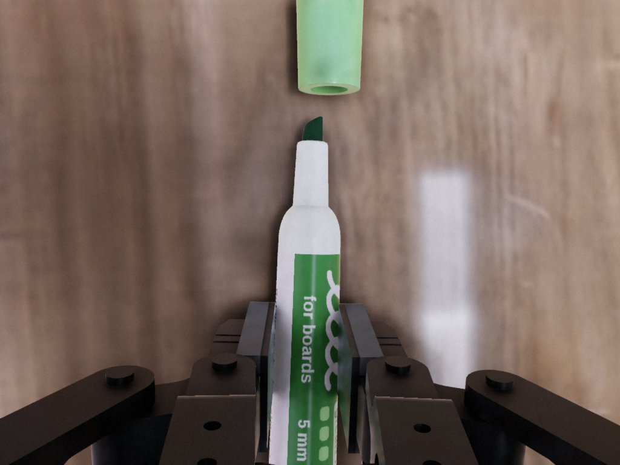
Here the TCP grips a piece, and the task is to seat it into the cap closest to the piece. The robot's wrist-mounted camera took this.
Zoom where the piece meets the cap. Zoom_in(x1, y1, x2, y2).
zoom_in(180, 50, 390, 260)
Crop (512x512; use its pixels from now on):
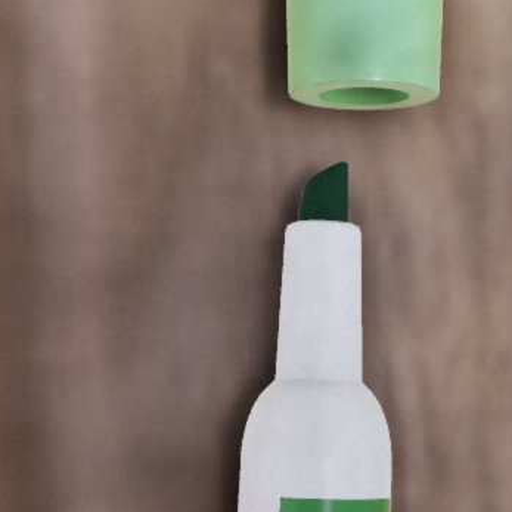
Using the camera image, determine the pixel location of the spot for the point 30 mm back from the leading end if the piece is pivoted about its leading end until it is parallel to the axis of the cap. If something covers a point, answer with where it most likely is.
(330, 446)
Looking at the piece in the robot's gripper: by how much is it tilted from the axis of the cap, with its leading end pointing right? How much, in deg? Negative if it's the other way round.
1.3
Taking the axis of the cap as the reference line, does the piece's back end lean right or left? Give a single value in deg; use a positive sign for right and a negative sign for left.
-1.3
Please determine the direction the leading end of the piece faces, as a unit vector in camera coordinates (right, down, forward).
[0.03, -1.00, -0.02]
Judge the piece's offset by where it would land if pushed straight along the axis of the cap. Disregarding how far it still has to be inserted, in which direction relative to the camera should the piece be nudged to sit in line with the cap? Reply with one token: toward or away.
toward
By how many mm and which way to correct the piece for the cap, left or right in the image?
3.1 mm right
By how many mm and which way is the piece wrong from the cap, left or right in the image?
3.1 mm left
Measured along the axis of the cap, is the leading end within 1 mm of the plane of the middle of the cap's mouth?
no
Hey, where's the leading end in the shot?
(333, 162)
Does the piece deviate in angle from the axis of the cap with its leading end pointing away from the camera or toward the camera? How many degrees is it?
away, 1.4 degrees
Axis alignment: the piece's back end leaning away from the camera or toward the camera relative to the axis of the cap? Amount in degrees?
toward, 1.4 degrees
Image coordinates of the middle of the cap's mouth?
(363, 96)
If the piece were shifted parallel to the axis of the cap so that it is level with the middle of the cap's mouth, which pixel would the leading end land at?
(333, 99)
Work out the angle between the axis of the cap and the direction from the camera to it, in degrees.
79.1 degrees
